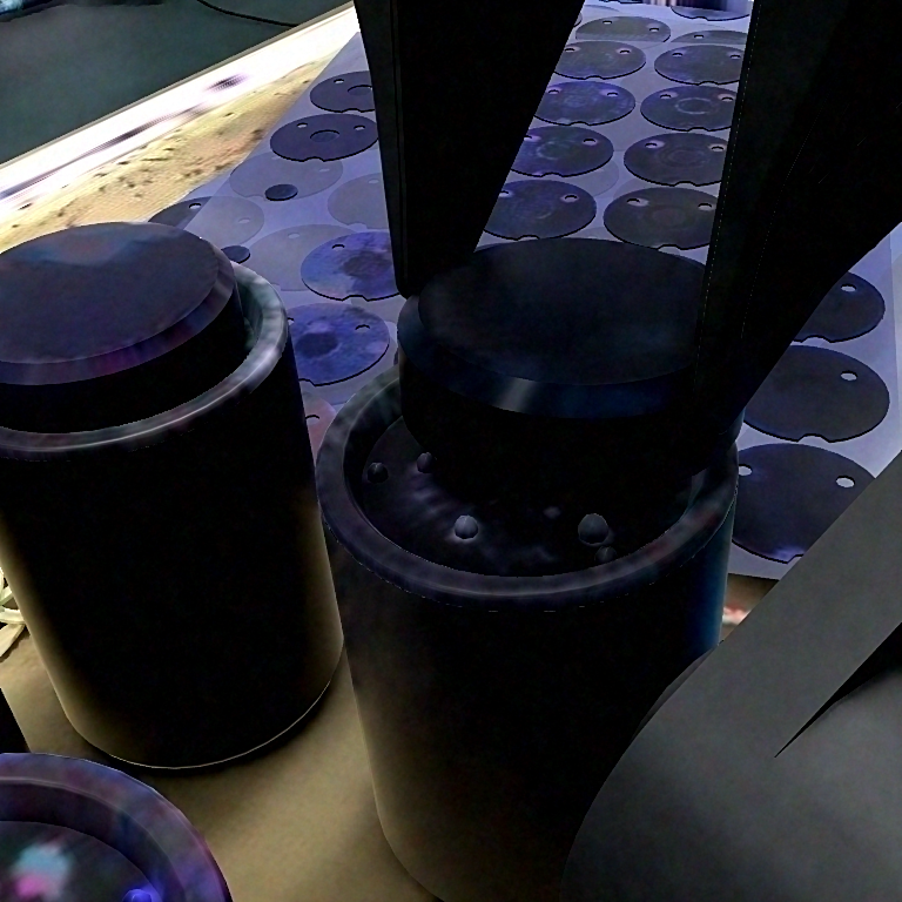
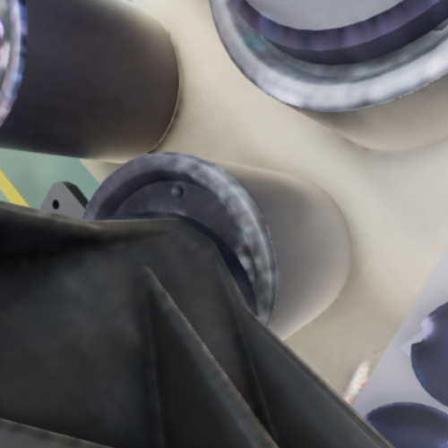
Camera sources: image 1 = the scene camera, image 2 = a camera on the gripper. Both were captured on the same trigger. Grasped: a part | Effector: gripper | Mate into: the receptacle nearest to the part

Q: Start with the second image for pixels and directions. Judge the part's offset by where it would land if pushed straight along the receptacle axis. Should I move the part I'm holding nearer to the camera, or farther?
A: I should move it farther.
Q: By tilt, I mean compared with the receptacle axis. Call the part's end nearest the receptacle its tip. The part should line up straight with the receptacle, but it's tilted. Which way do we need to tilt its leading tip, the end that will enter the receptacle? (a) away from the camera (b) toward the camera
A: b
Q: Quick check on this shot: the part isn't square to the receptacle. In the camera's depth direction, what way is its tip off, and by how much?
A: Away from the camera, 3°
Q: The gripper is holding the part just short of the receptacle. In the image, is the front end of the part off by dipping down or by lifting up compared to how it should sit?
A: up
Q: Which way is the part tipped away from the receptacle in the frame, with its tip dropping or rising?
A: rising
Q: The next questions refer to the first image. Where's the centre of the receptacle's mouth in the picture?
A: [523, 445]
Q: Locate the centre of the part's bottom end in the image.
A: [570, 395]
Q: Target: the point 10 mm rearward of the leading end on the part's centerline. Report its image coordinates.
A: [572, 345]
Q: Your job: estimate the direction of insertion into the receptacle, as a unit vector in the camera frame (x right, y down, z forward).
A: [0.07, 0.78, 0.63]
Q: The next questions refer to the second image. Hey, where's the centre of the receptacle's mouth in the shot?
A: [158, 280]
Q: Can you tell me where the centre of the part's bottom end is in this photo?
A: [161, 315]
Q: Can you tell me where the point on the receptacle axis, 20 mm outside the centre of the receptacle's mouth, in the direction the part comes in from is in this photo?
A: [115, 290]
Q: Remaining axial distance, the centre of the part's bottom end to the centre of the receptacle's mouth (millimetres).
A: 5.7 mm
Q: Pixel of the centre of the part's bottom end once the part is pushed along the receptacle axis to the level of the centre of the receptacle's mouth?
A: [171, 311]
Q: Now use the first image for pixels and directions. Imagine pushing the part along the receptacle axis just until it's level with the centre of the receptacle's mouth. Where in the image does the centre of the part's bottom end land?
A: [570, 421]
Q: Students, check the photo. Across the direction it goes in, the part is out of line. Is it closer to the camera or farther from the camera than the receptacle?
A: Farther
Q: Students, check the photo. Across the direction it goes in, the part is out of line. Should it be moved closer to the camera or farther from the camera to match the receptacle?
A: Closer
